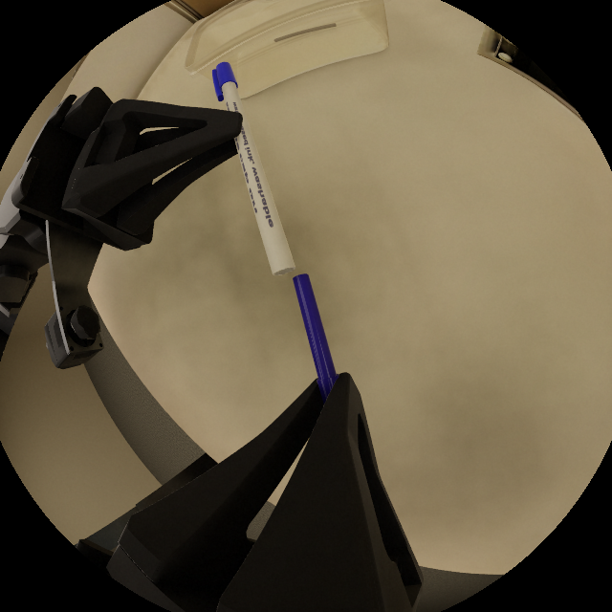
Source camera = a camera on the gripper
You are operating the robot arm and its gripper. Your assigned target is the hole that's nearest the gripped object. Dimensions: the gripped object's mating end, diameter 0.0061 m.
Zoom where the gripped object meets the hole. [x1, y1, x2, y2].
[250, 240, 390, 380]
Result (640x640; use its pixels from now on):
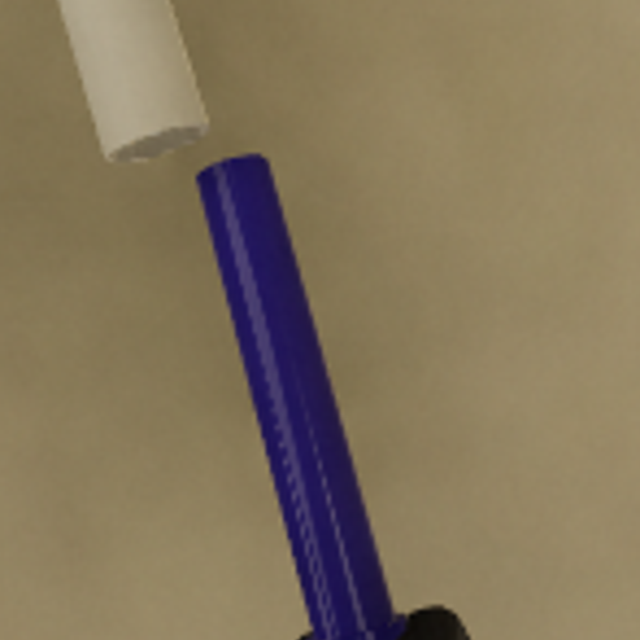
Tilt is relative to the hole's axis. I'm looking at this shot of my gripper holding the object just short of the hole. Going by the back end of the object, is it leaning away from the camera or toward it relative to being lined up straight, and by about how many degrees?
Toward the camera, 8.1°
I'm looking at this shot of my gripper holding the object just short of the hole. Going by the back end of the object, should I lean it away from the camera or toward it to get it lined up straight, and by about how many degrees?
Away from the camera, 8.1°
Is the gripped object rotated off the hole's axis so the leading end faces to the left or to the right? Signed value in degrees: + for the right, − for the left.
+3.0
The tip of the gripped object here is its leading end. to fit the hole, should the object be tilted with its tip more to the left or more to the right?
left
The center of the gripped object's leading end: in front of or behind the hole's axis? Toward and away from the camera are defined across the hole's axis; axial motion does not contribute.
behind
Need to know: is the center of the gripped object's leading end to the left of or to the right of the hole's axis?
right
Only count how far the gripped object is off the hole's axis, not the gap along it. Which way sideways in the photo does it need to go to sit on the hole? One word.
left
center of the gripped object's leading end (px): (232, 170)
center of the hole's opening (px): (158, 144)
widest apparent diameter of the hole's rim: 91 px
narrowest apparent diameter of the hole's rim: 20 px
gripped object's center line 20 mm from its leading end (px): (298, 416)
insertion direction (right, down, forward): [-0.31, -0.95, 0.04]
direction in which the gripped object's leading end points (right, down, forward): [-0.25, -0.95, 0.19]
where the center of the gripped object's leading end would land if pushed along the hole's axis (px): (221, 137)
